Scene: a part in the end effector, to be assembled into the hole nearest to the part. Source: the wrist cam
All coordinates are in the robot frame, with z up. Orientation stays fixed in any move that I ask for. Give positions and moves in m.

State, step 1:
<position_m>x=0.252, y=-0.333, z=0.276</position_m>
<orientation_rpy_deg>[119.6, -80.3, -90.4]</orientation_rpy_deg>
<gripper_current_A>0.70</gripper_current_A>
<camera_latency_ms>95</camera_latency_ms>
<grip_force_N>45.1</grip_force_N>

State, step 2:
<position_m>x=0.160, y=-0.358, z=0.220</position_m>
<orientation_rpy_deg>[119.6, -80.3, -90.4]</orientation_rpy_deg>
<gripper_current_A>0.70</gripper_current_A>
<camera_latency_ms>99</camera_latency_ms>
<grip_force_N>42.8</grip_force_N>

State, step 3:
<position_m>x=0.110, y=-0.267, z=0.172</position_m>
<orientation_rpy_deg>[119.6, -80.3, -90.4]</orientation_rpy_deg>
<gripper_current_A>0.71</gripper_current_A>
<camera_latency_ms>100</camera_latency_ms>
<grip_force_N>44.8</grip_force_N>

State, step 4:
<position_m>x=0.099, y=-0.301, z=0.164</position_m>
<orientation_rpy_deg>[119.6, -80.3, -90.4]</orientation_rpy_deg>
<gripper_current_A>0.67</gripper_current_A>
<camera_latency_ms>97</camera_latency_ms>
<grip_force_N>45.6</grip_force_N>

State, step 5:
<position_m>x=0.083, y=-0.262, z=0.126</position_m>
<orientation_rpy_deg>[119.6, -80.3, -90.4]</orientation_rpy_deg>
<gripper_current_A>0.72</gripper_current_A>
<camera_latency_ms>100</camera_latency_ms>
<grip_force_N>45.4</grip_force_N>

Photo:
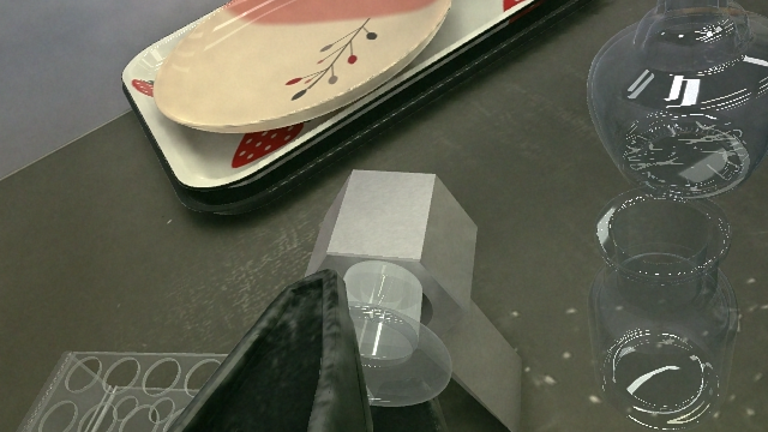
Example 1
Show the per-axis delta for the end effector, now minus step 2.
x=-0.077, y=0.096, z=-0.094

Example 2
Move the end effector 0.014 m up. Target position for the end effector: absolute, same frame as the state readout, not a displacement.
x=0.083, y=-0.262, z=0.140
